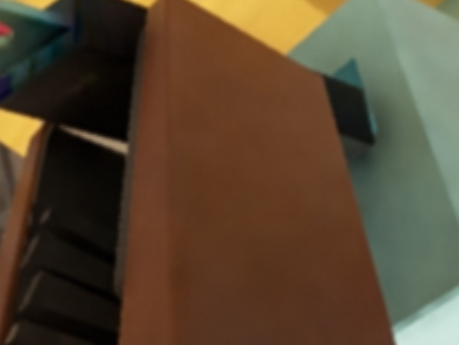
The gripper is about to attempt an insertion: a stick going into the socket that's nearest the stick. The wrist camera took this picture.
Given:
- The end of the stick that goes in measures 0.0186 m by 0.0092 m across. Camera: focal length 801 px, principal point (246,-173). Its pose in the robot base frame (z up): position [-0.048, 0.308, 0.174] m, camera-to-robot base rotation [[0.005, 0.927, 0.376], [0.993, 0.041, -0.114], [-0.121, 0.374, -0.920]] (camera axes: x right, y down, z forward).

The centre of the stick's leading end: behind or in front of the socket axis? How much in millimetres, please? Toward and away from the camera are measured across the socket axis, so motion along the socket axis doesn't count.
in front, 4 mm
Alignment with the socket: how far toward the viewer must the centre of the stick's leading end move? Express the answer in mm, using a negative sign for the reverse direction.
-4
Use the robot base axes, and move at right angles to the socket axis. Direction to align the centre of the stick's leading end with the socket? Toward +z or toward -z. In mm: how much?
-z, 3 mm
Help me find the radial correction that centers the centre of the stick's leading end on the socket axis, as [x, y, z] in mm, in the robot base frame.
[1.3, -2.7, -3.4]
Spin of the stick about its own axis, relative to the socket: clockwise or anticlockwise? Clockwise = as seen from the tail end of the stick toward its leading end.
clockwise
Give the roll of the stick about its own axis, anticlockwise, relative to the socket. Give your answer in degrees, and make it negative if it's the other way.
-7
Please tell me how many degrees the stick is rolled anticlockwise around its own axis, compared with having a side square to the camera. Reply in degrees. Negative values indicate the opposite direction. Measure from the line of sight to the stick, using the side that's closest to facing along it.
36
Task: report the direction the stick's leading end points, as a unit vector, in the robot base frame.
[0.59, 0.71, -0.39]
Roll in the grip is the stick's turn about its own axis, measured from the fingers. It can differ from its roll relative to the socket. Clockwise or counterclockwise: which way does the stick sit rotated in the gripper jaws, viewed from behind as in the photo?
Clockwise
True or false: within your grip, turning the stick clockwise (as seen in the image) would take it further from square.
True
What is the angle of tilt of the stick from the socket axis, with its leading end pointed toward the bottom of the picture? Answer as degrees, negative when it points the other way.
0
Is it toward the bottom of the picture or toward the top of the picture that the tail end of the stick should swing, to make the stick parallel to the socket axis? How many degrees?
0°
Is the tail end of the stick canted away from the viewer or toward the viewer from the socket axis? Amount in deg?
toward, 2°
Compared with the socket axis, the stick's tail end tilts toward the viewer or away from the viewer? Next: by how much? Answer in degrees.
toward, 2°
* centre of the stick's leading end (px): (331,141)
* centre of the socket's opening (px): (316,131)
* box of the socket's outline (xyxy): [264, 56, 377, 207]
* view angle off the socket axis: 49°
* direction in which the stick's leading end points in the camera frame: [0.75, 0.43, 0.50]
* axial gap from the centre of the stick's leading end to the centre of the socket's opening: 0 mm
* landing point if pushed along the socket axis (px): (333,141)
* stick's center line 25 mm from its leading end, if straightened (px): (209,98)
